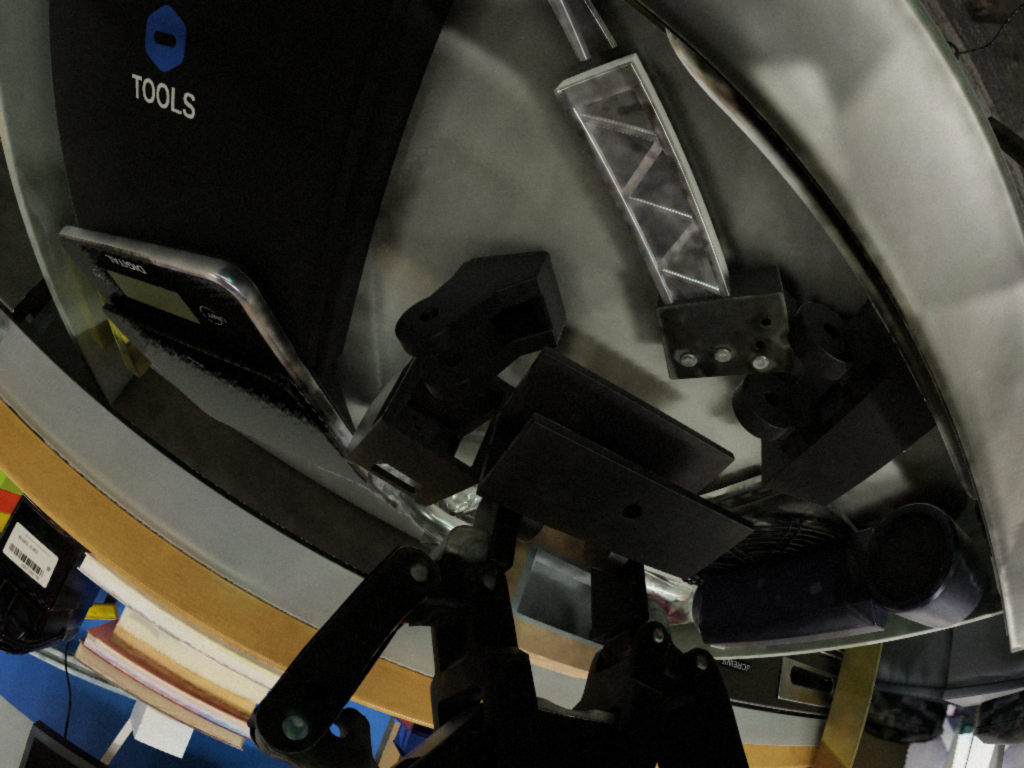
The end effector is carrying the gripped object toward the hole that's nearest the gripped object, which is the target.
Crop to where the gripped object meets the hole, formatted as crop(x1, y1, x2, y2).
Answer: crop(310, 270, 750, 710)
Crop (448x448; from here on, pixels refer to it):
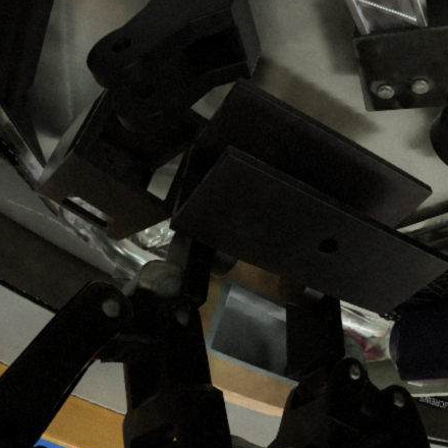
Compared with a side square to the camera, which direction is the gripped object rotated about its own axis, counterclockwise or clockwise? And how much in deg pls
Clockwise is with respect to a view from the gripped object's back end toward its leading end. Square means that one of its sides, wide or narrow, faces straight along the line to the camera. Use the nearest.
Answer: 35 degrees counterclockwise
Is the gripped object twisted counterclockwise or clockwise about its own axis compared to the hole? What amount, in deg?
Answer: 1 degree counterclockwise
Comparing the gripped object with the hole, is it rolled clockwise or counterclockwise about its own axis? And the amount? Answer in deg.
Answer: 1 degree counterclockwise
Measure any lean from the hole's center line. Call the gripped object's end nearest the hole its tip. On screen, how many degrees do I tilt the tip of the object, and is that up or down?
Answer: 18°, up
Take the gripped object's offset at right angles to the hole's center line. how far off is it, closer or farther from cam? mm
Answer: closer, 12.3 mm
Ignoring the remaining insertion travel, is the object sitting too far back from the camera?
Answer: No.
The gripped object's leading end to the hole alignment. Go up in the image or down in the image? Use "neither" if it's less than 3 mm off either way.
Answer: down
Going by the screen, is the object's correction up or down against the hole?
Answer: The correction is down on the screen.
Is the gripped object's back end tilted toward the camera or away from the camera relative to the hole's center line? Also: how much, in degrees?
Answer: 3 degrees away
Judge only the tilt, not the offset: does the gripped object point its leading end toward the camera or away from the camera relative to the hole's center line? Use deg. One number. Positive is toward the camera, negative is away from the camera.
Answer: 3
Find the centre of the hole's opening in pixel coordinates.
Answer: (268, 336)
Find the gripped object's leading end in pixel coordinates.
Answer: (246, 275)
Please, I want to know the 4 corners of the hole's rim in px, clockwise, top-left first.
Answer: (231, 282), (317, 324), (303, 384), (210, 348)
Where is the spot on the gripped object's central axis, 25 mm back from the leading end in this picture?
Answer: (289, 238)
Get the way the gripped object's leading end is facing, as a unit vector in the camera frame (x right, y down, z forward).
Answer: [-0.47, 0.67, 0.57]
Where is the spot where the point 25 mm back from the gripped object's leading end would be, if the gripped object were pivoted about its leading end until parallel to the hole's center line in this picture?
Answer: (293, 262)
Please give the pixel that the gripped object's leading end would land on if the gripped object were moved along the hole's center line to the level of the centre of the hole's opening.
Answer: (232, 279)
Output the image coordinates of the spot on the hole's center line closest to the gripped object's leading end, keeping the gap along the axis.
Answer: (284, 334)
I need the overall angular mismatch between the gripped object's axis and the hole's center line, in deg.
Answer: 19
